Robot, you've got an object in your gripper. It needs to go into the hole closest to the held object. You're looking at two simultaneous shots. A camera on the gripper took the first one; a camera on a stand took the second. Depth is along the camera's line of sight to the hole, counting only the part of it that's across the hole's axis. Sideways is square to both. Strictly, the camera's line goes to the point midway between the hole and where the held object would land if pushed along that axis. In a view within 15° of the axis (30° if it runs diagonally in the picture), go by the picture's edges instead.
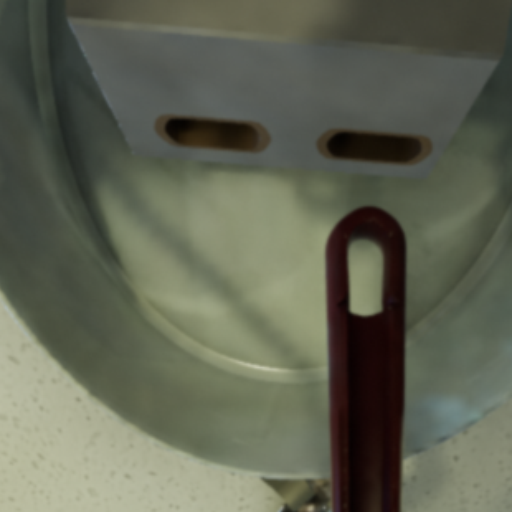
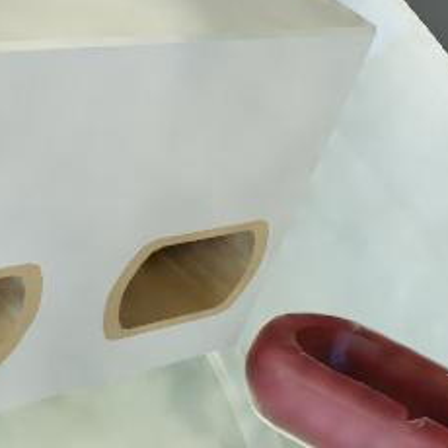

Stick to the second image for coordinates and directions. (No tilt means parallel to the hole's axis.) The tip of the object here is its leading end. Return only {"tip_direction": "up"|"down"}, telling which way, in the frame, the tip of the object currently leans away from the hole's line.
{"tip_direction": "down"}
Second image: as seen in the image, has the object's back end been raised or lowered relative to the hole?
it's been raised.
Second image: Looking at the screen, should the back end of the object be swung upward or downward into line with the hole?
downward
